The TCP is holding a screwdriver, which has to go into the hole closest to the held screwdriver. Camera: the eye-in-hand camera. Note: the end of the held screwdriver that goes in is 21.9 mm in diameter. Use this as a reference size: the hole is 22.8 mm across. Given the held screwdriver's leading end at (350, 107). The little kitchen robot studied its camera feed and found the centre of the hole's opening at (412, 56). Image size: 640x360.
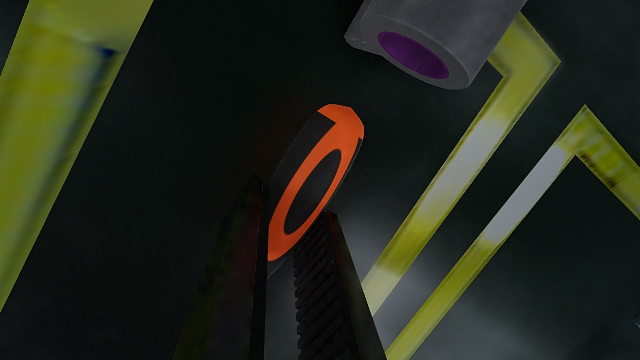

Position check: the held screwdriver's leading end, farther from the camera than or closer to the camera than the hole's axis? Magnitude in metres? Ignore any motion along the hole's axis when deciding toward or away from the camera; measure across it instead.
Farther, 0.0029 m
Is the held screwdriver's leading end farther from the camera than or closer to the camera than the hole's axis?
Farther
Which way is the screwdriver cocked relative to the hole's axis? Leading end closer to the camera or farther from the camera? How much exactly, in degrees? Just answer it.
0 degrees
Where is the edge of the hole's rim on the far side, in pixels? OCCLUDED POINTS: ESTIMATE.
(405, 65)
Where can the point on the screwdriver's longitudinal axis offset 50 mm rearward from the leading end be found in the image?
(277, 227)
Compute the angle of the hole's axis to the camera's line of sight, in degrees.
73 degrees
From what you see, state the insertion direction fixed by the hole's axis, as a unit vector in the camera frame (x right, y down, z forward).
[0.52, -0.84, -0.18]
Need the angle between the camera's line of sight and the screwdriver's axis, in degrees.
85 degrees
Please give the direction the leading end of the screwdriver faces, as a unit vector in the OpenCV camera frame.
[0.52, -0.83, -0.17]
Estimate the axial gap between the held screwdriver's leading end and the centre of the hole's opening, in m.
0.0228 m
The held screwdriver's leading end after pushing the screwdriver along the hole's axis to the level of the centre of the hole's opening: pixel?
(388, 45)
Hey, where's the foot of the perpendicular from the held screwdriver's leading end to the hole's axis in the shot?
(372, 120)
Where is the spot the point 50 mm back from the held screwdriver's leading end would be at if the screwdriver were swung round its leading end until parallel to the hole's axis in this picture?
(278, 227)
